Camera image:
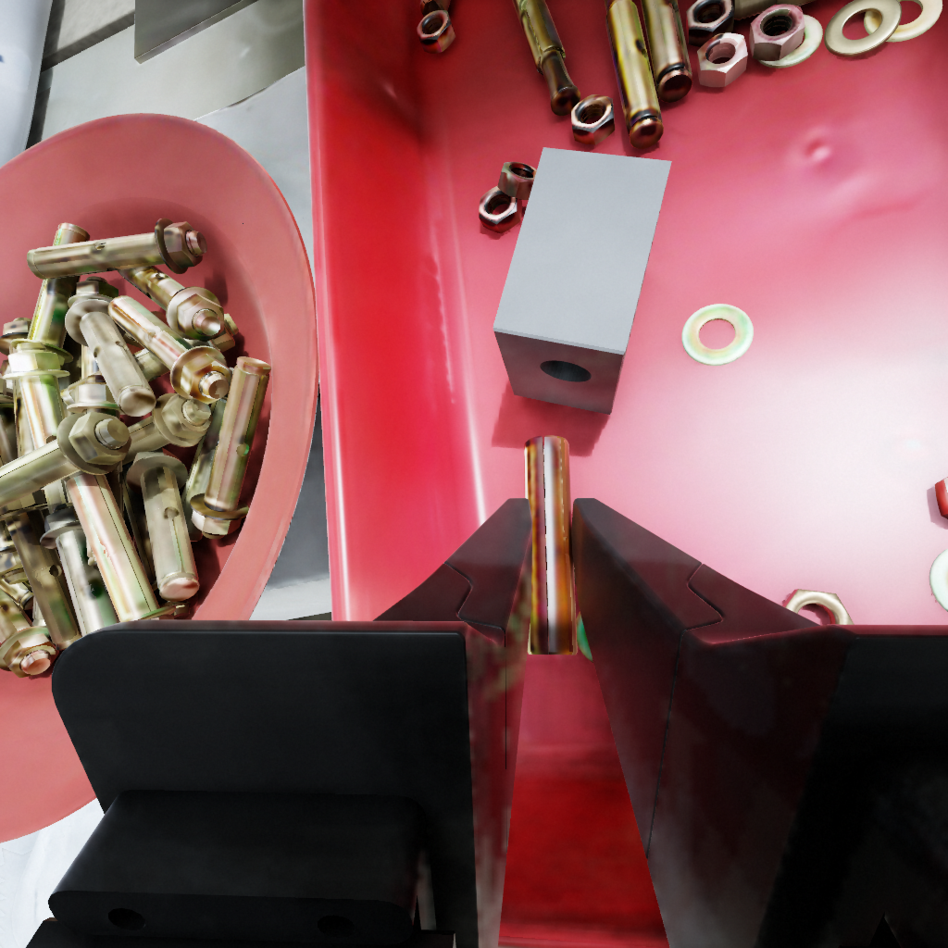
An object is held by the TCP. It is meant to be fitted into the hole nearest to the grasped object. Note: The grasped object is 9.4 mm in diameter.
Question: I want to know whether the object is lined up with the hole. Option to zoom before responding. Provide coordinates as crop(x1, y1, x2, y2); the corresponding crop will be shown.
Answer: crop(410, 200, 800, 590)
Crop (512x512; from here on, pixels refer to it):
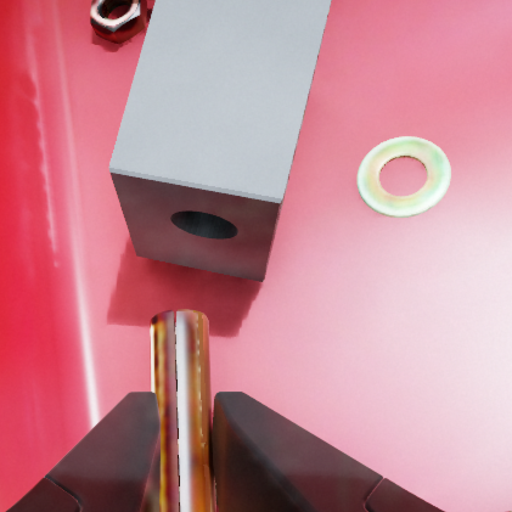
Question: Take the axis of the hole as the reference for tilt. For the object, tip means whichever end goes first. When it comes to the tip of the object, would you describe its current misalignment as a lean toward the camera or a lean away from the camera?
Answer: Away
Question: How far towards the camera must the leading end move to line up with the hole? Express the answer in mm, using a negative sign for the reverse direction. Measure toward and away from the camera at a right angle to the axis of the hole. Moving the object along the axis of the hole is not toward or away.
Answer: -2.4
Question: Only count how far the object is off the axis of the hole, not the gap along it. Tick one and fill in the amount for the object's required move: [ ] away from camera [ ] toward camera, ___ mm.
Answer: Away from camera, 2.4 mm
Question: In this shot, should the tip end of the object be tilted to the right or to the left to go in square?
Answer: It should be tilted to the right.
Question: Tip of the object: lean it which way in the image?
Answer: Right
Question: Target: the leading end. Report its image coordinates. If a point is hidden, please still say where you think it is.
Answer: (178, 319)
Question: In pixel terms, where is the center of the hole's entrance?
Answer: (204, 225)
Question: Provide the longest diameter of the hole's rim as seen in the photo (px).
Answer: 69
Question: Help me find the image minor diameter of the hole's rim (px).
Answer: 24
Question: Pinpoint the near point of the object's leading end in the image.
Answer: (180, 308)
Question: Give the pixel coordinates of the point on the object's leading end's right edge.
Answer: (208, 319)
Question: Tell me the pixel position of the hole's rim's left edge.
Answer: (170, 217)
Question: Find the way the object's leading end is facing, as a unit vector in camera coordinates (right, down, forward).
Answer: [0.01, -0.95, 0.30]
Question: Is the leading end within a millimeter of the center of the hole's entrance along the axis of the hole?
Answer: no
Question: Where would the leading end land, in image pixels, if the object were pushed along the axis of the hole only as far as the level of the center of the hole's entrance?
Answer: (204, 220)
